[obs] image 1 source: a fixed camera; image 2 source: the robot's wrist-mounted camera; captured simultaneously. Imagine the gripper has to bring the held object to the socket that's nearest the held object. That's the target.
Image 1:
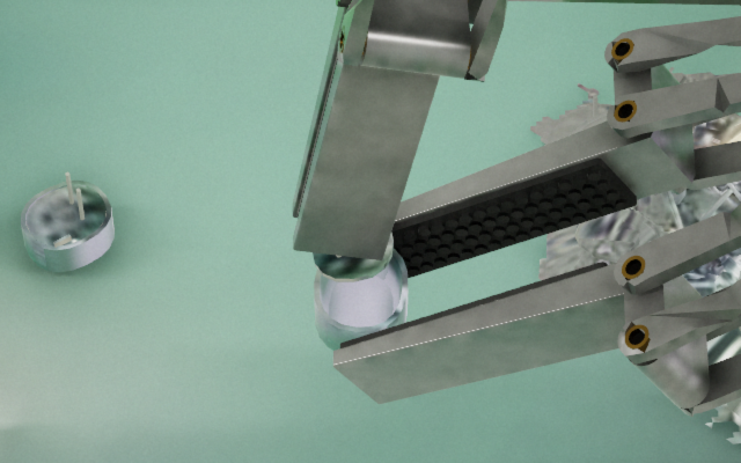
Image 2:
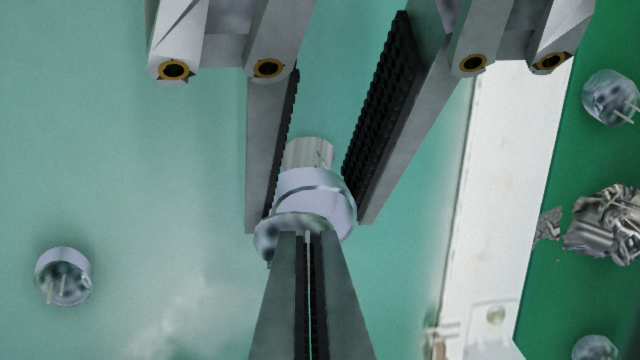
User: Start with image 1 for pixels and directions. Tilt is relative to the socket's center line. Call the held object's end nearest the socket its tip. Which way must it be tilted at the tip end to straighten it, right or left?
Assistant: left
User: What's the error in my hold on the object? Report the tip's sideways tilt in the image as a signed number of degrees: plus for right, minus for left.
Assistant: 8°
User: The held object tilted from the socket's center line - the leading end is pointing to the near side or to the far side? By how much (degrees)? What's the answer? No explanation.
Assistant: Near side, 11°
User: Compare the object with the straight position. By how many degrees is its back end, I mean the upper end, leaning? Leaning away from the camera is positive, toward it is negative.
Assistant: +11°
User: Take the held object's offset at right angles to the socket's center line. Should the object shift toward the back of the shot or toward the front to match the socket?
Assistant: Toward the front
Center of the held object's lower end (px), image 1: (353, 246)
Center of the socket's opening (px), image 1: (361, 285)
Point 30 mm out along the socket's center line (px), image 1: (362, 216)
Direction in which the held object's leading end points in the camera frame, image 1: [0.14, 0.70, 0.71]
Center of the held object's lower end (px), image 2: (294, 238)
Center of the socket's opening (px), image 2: (314, 218)
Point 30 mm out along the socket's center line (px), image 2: (338, 275)
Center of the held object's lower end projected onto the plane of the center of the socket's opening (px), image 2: (290, 226)
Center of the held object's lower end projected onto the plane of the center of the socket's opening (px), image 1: (352, 261)
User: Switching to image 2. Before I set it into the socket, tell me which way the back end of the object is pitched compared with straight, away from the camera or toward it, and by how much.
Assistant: Away from the camera by 4°
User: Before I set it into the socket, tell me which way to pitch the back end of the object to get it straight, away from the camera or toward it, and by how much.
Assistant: Toward the camera by 4°
